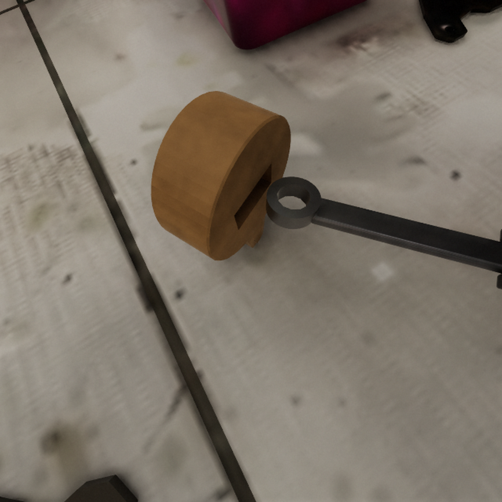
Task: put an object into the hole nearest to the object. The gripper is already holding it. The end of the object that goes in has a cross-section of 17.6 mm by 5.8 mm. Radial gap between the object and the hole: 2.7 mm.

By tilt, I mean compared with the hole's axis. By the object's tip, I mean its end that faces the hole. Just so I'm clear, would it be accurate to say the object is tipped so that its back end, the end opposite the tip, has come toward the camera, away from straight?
No
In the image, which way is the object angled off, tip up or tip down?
Tip down
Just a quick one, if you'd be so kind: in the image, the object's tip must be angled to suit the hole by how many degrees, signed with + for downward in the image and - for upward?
-13°
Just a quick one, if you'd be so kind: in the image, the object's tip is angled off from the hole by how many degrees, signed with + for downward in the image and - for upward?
+13°
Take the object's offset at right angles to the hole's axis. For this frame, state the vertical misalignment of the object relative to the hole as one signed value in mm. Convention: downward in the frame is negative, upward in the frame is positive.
+2.4 mm
